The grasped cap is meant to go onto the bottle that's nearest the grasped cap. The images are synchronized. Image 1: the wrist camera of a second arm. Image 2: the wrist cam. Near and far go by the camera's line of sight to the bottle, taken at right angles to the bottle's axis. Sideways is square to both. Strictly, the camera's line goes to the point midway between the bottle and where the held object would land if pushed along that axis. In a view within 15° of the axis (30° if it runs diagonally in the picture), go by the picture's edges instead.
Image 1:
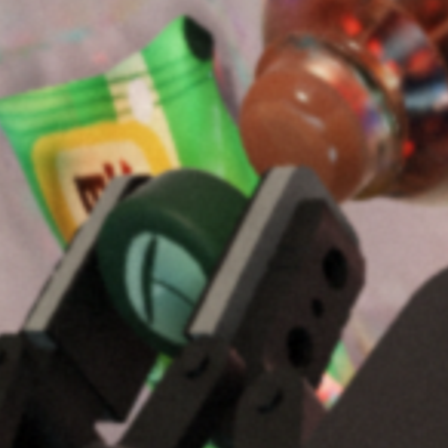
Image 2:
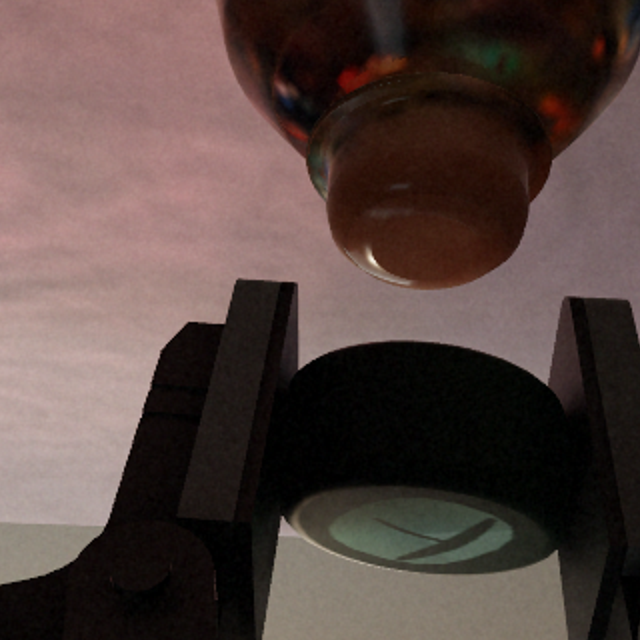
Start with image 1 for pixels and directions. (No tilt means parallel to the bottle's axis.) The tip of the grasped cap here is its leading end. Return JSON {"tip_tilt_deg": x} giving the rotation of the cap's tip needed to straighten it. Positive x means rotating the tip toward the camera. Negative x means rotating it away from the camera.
{"tip_tilt_deg": 4}

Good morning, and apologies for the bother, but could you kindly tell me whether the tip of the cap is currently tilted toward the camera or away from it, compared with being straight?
Away

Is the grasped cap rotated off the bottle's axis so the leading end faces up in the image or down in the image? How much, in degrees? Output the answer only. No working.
down, 3 deg

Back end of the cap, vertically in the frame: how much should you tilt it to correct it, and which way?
3°, down
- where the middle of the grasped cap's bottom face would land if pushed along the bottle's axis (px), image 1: (294, 177)
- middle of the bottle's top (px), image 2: (427, 249)
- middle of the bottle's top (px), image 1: (283, 156)
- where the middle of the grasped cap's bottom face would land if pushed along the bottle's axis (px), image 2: (424, 229)
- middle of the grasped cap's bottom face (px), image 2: (424, 398)
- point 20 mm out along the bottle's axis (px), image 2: (426, 386)
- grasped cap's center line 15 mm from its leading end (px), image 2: (418, 528)
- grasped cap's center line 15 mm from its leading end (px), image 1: (170, 289)
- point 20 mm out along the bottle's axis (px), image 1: (221, 214)

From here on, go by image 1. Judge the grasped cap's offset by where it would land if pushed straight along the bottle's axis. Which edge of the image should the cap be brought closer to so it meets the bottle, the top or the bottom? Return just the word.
top

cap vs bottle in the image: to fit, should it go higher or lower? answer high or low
high
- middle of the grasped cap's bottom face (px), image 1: (220, 247)
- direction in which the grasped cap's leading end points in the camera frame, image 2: [0.09, -0.84, 0.54]
